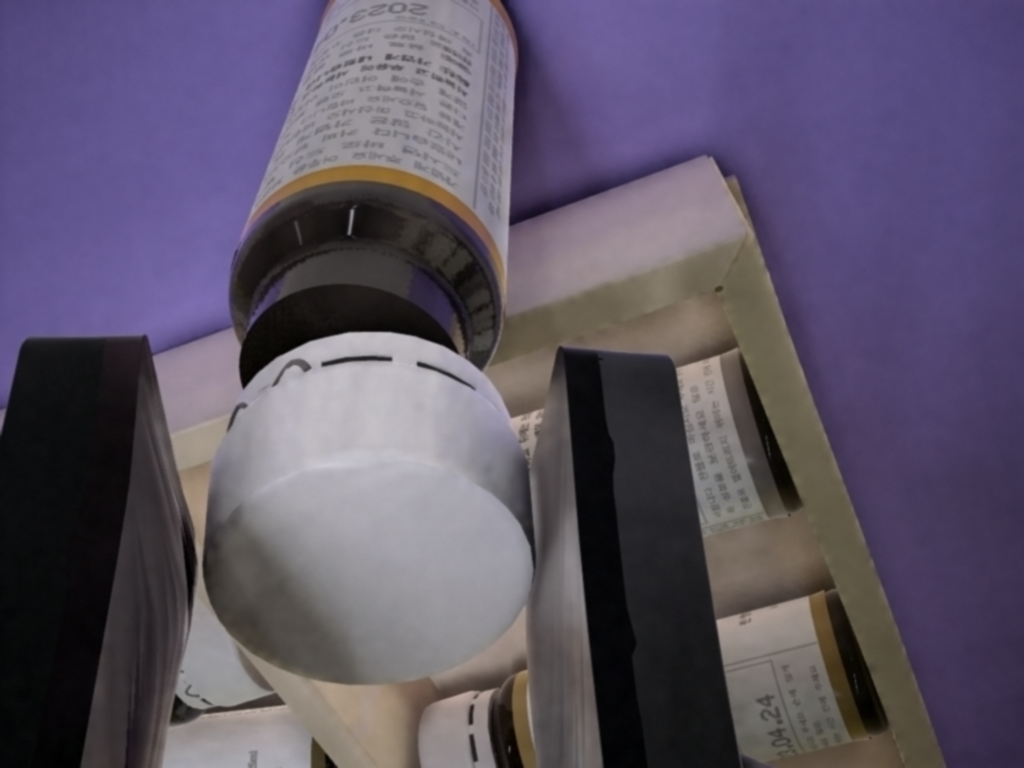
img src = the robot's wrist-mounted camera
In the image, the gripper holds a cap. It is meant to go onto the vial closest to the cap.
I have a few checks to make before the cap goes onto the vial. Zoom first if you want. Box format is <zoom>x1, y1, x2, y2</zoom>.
<zoom>120, 188, 700, 768</zoom>
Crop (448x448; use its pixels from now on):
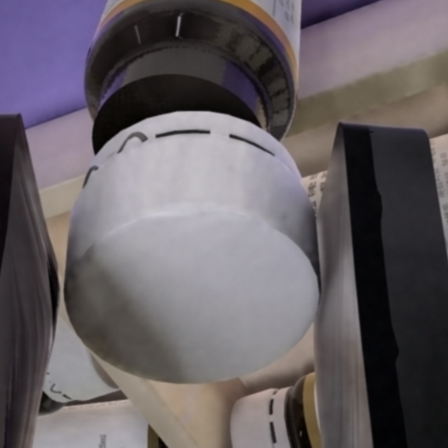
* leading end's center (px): x=194, y=199
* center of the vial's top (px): x=179, y=147
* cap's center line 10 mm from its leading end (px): x=194, y=275
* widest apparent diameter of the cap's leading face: 221 px
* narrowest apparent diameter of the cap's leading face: 167 px
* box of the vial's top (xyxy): [92, 74, 265, 213]
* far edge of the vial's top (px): x=167, y=212
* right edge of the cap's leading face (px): x=301, y=211
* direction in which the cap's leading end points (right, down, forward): [-0.09, -0.61, 0.79]
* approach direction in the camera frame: [0.02, -0.60, 0.80]
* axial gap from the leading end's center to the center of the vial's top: 10.8 mm
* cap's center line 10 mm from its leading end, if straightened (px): x=181, y=274
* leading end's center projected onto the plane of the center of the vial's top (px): x=206, y=132

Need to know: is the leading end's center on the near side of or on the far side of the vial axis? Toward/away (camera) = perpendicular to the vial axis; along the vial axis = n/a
near side

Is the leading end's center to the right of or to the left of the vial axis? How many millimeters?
right, 2.4 mm

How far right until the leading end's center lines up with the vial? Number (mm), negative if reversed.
-2.4
